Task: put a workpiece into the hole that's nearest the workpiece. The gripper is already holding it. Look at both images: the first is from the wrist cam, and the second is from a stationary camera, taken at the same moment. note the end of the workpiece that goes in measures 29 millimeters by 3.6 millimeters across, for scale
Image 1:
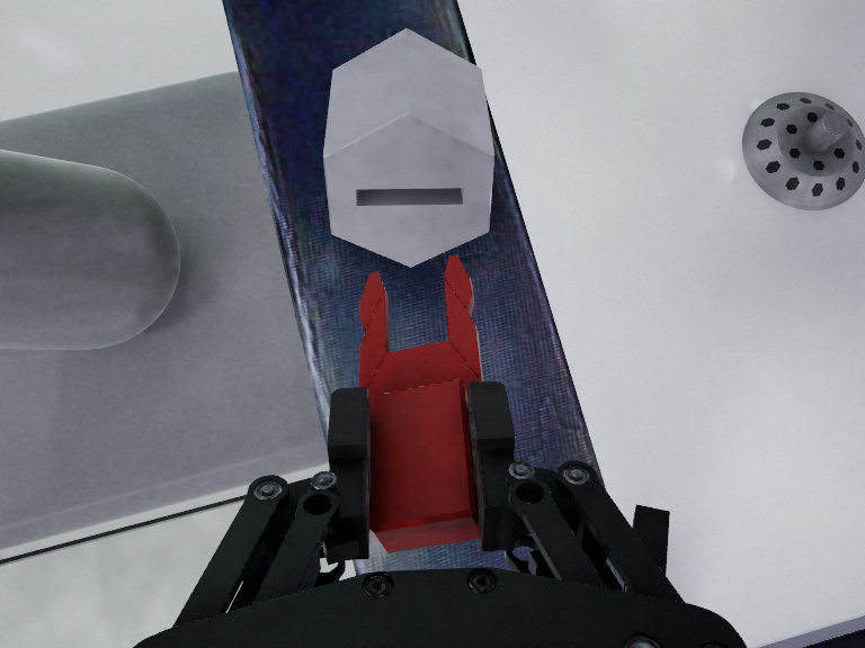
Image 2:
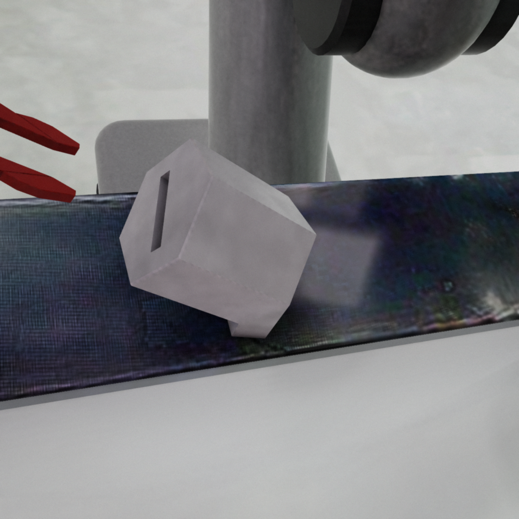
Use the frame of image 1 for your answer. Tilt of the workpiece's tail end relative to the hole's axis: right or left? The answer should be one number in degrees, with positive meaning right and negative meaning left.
1

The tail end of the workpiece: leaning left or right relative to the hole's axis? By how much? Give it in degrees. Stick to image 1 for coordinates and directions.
Right, 1 deg

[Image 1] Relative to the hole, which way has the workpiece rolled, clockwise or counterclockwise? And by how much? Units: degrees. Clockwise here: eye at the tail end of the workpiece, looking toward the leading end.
Counterclockwise, 15 deg

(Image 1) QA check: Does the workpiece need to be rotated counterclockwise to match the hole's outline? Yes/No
No

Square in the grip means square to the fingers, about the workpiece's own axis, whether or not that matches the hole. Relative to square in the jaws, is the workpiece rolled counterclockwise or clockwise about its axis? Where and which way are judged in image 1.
Counterclockwise

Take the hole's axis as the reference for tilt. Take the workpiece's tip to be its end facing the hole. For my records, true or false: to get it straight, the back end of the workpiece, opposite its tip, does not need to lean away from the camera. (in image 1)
True

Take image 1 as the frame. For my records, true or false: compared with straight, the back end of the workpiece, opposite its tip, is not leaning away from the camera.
False

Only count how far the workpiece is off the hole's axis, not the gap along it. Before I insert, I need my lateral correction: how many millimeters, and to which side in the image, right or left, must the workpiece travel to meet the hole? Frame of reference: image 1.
0.9 mm, left

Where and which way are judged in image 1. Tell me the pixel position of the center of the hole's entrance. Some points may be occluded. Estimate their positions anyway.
(409, 197)

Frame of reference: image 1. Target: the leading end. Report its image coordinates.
(414, 267)

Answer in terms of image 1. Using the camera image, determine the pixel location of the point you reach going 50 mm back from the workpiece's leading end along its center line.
(422, 427)

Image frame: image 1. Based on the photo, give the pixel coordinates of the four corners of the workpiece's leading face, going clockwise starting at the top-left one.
(368, 272), (458, 253), (461, 262), (372, 281)

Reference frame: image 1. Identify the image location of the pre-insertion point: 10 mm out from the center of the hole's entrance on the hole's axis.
(410, 218)

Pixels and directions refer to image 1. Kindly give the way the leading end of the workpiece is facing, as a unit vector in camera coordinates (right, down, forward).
[-0.05, -0.76, 0.65]

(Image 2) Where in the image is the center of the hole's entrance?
(160, 210)

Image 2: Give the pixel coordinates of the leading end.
(75, 172)

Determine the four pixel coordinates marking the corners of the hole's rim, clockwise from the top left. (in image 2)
(160, 176), (170, 169), (160, 246), (150, 252)

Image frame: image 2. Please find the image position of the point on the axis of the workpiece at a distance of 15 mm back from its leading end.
(25, 151)

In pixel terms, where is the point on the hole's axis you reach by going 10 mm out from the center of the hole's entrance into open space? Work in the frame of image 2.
(135, 197)

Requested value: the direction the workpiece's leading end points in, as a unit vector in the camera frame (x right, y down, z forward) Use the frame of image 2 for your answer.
[0.76, 0.30, 0.58]

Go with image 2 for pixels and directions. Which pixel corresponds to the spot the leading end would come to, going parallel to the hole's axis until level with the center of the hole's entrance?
(160, 212)

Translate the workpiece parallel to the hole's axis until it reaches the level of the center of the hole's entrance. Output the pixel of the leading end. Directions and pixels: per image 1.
(412, 197)
